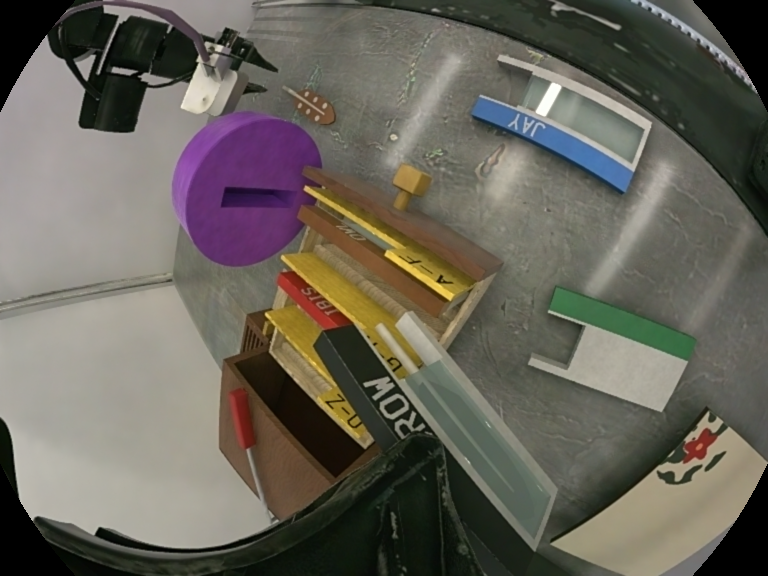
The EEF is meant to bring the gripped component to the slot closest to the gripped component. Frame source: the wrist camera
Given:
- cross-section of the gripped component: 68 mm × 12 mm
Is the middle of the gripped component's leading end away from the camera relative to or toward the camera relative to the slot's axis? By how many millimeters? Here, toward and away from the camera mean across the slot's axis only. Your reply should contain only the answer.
Toward, 11.2 mm
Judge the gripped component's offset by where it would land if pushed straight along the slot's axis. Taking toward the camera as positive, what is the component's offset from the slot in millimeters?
11.2 mm
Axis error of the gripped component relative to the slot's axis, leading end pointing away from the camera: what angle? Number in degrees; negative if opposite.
+3
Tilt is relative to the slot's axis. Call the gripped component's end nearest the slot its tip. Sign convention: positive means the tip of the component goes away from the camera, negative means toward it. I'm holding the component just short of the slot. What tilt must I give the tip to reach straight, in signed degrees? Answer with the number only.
-3
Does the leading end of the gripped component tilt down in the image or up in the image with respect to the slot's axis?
Up
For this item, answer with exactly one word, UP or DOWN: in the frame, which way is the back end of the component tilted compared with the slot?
DOWN
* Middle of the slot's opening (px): (261, 198)
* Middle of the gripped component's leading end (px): (369, 326)
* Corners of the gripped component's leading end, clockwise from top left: (322, 329), (412, 310), (401, 323), (311, 346)
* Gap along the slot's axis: 144.4 mm
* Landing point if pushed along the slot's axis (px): (236, 211)
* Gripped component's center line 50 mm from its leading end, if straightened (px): (446, 387)
